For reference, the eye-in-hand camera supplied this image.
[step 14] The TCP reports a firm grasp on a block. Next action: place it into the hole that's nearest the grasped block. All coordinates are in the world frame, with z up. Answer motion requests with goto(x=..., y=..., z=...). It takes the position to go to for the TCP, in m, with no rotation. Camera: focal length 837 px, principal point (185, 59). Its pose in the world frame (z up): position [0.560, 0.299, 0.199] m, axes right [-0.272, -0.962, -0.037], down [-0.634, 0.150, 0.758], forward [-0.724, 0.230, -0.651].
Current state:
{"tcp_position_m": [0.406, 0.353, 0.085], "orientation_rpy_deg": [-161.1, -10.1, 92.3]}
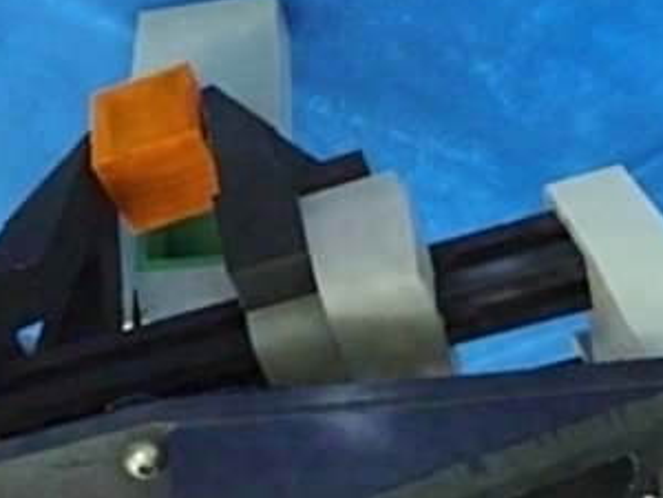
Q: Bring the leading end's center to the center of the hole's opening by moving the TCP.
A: goto(x=0.379, y=0.356, z=0.078)
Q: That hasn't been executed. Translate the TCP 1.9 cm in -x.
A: goto(x=0.387, y=0.353, z=0.085)
